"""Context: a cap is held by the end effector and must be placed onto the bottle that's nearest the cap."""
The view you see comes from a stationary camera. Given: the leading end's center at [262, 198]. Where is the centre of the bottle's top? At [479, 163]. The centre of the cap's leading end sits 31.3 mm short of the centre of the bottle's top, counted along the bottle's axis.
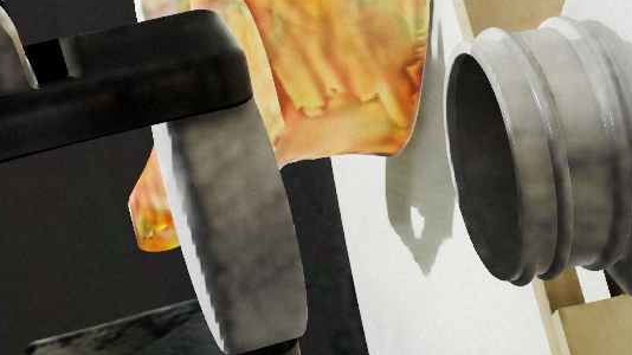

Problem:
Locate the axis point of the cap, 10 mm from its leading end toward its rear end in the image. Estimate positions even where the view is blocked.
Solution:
[193, 216]

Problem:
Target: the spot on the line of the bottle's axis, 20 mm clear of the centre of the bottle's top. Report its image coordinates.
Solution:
[345, 188]

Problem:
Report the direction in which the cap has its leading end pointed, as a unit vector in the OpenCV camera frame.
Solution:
[0.93, -0.27, 0.26]

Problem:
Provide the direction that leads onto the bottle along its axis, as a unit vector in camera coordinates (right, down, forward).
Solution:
[0.95, -0.20, 0.23]

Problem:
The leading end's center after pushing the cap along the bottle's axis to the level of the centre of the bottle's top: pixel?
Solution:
[470, 159]

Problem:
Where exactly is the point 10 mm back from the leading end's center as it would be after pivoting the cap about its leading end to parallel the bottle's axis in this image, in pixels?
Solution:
[192, 211]

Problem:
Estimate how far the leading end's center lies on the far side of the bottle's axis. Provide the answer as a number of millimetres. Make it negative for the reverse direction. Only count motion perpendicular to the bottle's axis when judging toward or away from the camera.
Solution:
+4

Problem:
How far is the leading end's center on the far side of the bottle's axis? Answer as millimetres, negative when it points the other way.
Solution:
+4

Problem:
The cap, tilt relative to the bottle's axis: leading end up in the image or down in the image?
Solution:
up

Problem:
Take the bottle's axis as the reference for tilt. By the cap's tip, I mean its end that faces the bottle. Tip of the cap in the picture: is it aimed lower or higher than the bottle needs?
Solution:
higher

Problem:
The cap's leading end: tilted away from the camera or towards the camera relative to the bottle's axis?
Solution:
away
